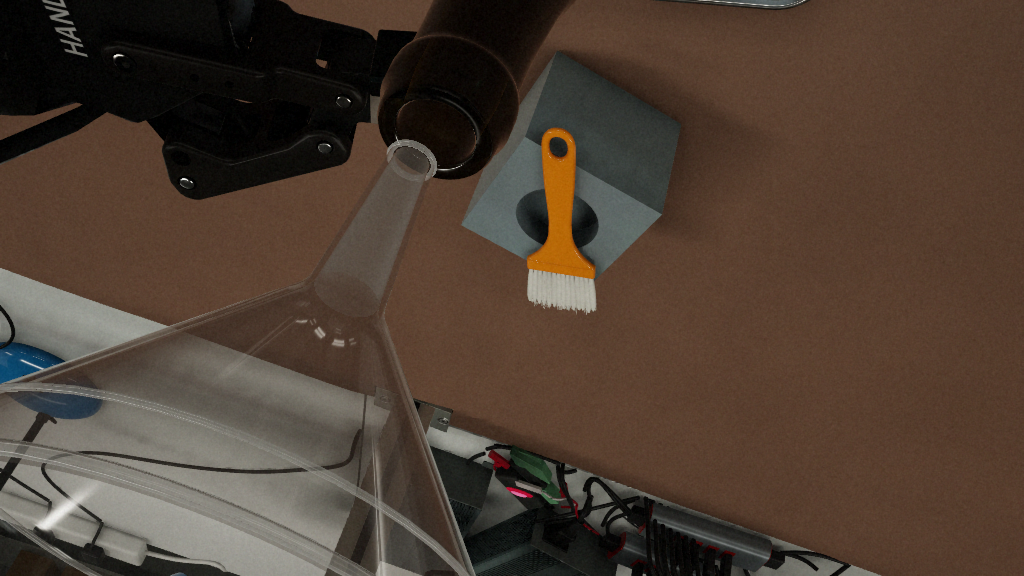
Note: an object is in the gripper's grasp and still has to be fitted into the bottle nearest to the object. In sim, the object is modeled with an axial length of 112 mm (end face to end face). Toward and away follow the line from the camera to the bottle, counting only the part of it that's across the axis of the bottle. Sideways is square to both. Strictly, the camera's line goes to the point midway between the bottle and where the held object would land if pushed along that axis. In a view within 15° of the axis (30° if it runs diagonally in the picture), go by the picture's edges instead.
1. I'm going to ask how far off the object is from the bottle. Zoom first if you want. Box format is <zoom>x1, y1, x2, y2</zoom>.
<zoom>270, 30, 530, 290</zoom>
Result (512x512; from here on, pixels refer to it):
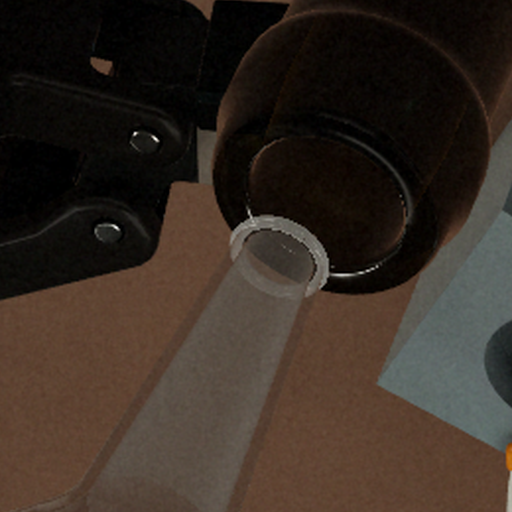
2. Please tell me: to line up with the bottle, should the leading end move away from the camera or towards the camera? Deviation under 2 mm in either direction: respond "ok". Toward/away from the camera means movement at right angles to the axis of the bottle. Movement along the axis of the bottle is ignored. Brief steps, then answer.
Leading end at (281, 253), bottle at (323, 207)
Gap along the axis ≈ 5.5 mm
Pushed straight in, it lands at (296, 223)
Its miss has a component of 25.8 px away from the camera
Scale that way ≈ 5.9 px/mm
Offset = 25.8 / 5.9 = 4.4 mm
=> Towards
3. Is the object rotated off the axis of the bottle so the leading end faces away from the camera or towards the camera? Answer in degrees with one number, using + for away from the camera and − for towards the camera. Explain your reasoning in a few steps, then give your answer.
If it were straight, the object would be seen about 47° from end-on
It's seen about 47° from end-on
Its back end leans 47 - 47 = 0°
=> 0
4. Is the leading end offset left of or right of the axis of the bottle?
Left
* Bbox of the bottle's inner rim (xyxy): [243, 139, 404, 271]
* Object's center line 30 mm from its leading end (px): (192, 433)
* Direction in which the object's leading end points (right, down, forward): [0.26, -0.74, 0.62]
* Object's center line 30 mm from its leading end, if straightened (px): (194, 435)
